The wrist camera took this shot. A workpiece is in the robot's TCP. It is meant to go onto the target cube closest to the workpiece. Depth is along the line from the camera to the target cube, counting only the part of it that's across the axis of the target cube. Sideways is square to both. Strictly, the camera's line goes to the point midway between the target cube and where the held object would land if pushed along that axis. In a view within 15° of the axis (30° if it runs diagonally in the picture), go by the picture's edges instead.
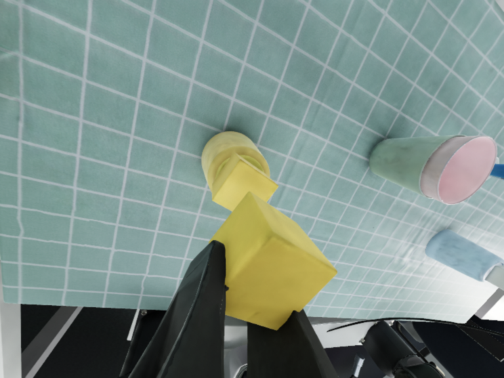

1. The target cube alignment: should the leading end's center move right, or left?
Right
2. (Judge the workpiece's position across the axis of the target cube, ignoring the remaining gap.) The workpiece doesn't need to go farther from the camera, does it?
No, it doesn't.
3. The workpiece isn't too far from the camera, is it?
Yes, it is.
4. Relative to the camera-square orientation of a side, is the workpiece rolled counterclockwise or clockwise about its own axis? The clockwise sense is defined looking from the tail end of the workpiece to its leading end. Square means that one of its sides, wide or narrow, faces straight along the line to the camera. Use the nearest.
Counterclockwise
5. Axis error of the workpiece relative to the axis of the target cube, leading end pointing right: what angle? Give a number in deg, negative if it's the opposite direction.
0
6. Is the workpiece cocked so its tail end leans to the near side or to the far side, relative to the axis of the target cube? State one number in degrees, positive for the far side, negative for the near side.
0
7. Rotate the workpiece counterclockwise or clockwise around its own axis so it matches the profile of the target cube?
Counterclockwise
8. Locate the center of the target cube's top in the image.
(246,193)
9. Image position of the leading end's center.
(254,232)
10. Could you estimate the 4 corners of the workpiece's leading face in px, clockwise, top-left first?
(248,189), (297,222), (258,266), (207,242)
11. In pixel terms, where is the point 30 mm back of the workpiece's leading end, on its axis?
(272,278)
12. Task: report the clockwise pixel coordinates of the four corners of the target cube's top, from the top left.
(240,158), (279,186), (251,222), (211,200)
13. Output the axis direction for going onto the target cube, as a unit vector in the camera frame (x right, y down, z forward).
[-0.21, -0.34, 0.92]
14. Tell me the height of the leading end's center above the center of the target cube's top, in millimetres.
34 mm
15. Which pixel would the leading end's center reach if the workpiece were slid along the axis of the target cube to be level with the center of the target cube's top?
(243,204)
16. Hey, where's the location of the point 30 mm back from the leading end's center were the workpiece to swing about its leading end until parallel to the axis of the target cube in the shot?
(272,278)
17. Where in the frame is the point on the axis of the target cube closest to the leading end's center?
(258,217)
